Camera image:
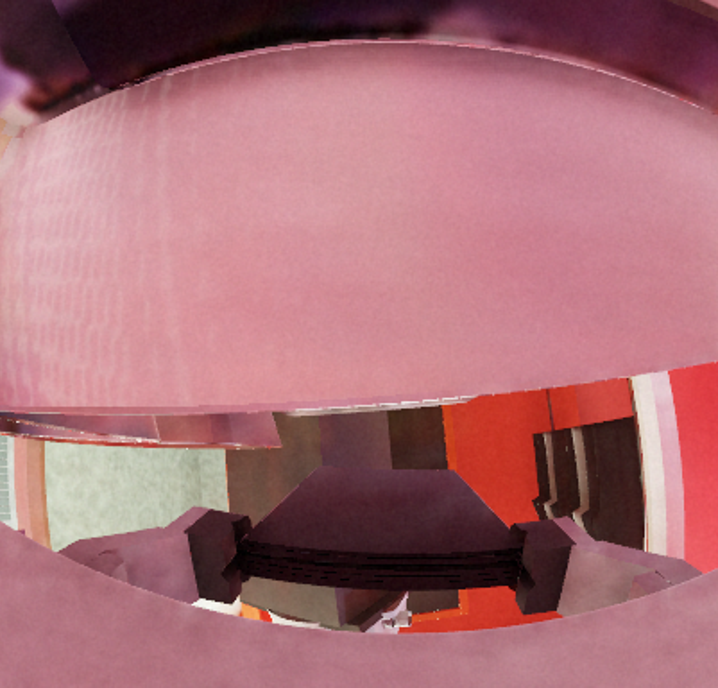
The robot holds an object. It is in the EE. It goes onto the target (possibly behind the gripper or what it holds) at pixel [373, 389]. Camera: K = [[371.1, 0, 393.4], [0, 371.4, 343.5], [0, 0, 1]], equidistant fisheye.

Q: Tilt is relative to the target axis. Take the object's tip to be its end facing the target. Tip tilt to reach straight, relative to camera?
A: 8° away from the camera.
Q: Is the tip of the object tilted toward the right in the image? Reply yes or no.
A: yes
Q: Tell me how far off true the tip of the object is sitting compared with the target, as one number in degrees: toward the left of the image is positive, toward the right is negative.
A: -6°
